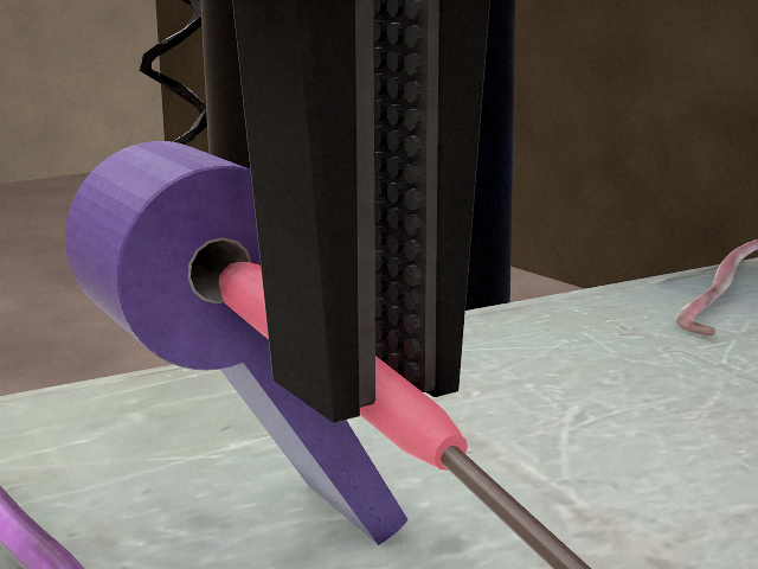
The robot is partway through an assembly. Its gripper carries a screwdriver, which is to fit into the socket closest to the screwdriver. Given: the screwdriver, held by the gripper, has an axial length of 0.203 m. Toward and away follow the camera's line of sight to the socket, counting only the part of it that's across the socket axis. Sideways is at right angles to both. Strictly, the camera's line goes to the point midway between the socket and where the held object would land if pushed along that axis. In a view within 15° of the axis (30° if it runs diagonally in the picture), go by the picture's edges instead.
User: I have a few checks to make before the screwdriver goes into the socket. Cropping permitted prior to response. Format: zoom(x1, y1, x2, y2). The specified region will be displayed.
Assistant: zoom(160, 210, 310, 360)
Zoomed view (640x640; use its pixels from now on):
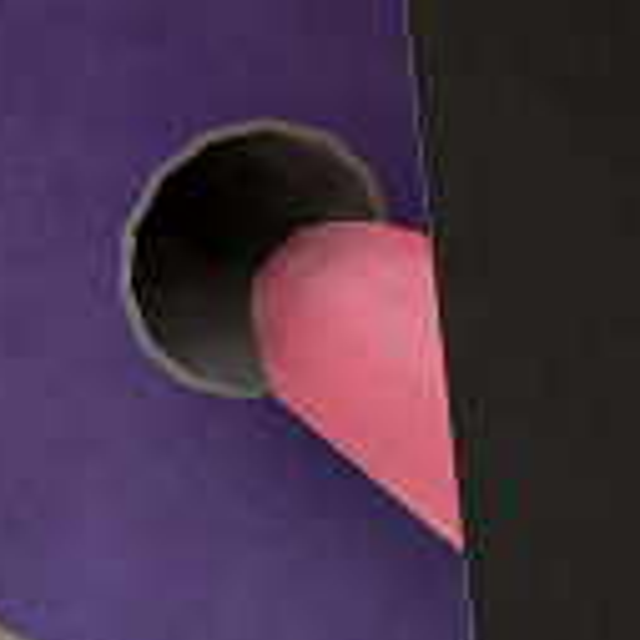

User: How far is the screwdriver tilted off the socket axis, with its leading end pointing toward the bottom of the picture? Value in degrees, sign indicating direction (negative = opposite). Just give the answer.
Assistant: -6

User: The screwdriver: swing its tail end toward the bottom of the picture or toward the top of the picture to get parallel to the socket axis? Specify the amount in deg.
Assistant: up, 6°

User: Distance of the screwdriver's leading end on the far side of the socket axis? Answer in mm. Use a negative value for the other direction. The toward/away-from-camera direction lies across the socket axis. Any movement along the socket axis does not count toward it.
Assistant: 2.9

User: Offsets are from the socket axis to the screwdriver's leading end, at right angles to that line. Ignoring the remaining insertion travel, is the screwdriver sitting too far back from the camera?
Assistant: Yes.

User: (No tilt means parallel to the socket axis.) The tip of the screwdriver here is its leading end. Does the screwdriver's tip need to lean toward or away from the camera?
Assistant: It needs to lean away from the camera.

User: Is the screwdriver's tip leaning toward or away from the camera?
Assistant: It's leaning toward the camera.

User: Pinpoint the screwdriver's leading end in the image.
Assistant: [320, 292]

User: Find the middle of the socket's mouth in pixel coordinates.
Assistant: [257, 258]

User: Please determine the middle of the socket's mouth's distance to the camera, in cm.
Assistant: 23.2 cm

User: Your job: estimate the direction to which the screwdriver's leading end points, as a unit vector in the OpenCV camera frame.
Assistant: [-0.52, -0.36, 0.77]

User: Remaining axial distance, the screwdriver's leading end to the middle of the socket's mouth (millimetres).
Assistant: 1.4 mm

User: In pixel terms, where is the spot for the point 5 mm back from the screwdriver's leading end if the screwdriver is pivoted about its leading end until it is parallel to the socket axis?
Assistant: [364, 318]

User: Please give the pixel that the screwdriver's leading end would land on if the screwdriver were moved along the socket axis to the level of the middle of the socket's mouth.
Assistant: [308, 285]

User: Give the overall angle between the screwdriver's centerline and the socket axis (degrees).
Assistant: 8°
